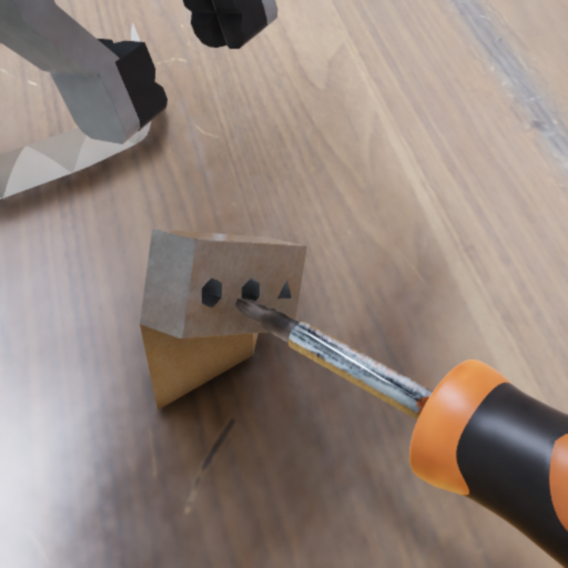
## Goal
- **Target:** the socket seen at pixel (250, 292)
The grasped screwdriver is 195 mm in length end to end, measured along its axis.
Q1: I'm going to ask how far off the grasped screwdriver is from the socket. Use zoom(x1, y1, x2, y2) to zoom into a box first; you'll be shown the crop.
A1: zoom(180, 250, 340, 410)
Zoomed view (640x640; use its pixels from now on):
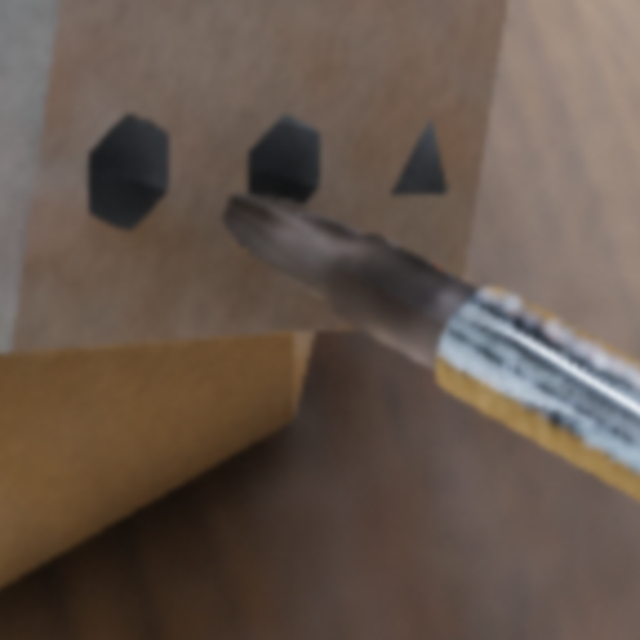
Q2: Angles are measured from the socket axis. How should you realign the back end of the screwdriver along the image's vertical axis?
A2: Tilt it up
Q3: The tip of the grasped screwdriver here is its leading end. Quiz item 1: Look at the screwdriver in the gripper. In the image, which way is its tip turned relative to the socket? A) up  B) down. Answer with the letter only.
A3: A
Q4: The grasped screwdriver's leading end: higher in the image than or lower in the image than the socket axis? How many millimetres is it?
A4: lower, 3.7 mm
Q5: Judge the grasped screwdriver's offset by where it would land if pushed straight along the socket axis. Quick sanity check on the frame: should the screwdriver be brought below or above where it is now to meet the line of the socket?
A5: Above
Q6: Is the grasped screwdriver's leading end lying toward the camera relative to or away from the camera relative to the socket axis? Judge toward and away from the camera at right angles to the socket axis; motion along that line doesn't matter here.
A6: toward
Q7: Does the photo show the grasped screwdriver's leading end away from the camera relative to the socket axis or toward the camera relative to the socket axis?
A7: toward
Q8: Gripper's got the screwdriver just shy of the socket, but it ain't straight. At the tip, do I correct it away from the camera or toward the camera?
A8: Away
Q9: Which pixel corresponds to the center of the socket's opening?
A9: (284, 170)
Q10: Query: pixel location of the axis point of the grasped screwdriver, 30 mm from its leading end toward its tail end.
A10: (533, 370)
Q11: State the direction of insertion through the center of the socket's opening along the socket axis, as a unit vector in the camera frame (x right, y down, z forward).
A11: [-0.76, -0.20, 0.62]
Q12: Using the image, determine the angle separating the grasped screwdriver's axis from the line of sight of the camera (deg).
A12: 53 degrees
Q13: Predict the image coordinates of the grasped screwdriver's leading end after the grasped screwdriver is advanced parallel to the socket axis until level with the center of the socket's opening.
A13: (193, 194)
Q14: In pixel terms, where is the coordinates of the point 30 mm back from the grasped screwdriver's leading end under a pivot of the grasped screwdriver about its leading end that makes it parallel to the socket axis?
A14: (543, 296)
